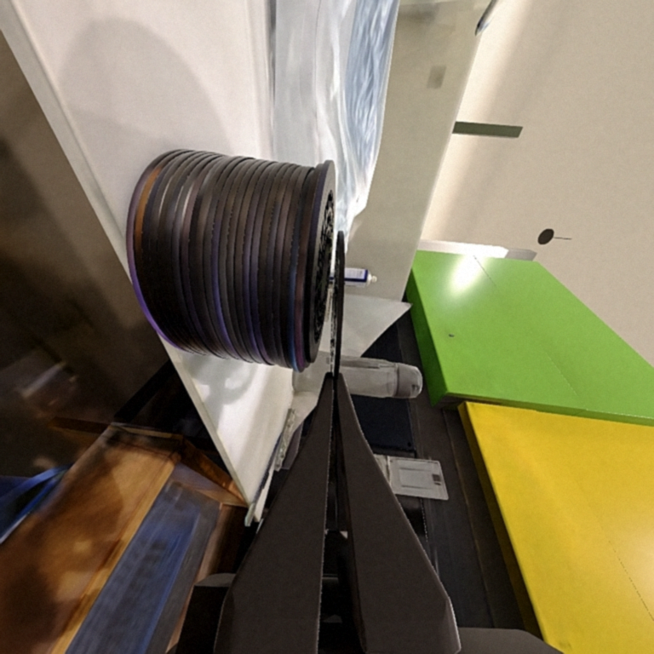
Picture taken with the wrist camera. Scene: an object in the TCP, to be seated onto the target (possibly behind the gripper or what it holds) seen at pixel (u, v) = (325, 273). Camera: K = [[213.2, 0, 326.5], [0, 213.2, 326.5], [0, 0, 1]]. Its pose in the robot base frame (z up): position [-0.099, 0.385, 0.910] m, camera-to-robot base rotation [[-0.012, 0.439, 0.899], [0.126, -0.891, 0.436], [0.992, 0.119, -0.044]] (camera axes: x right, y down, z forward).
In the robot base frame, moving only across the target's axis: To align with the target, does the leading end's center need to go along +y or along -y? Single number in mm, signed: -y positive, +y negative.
-10.3
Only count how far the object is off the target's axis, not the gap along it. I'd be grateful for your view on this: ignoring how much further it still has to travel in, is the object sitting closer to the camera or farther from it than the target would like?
farther
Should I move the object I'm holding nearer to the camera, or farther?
I should move it nearer.
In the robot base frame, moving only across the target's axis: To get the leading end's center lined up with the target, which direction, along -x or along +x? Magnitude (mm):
27.2 mm -x
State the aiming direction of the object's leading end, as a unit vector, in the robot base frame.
[-0.01, -0.09, -1.00]
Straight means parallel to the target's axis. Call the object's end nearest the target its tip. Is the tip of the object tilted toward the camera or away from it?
toward
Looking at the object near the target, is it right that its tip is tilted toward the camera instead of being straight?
Yes
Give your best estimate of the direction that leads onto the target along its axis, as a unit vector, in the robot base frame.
[0.00, 0.00, -1.00]
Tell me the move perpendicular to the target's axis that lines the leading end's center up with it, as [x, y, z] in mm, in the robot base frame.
[-27.2, 10.3, 0.0]
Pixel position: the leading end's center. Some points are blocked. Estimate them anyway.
(333,314)
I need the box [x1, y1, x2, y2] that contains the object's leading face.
[329, 230, 339, 394]
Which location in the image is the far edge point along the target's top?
(329,280)
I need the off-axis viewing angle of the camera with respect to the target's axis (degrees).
85
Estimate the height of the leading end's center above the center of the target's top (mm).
6.9
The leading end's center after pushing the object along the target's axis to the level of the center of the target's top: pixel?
(322,313)
